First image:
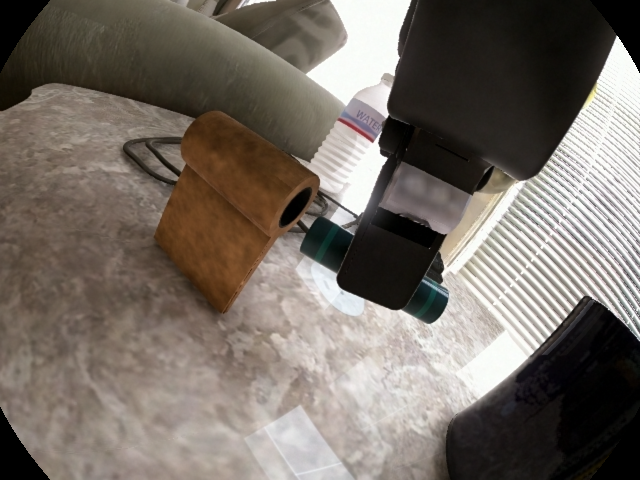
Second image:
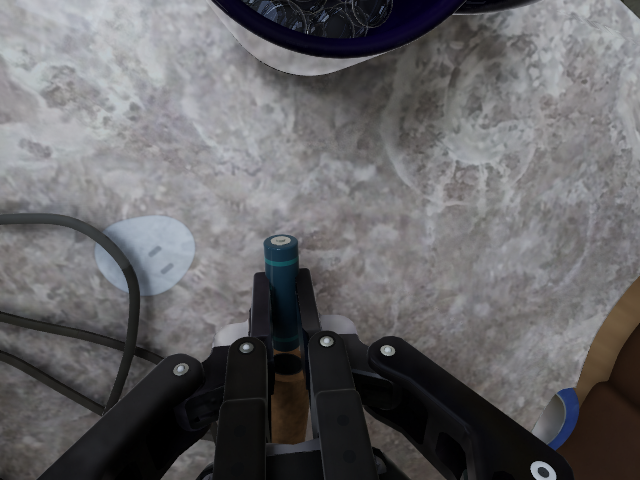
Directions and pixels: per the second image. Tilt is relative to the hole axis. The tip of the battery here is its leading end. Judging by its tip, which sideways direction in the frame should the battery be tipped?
Left
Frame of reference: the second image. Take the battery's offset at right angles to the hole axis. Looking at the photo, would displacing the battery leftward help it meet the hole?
No
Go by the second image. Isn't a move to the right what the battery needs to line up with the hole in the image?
Yes
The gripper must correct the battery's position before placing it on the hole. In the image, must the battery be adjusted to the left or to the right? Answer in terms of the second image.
To the right
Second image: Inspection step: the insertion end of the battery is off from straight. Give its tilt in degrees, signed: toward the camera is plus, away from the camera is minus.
-7°
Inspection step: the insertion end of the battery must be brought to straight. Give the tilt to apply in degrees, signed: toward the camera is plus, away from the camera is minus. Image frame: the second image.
7°
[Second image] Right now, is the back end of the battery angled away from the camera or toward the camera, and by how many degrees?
Toward the camera, 7 degrees
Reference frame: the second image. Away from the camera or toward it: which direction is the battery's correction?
Toward the camera.
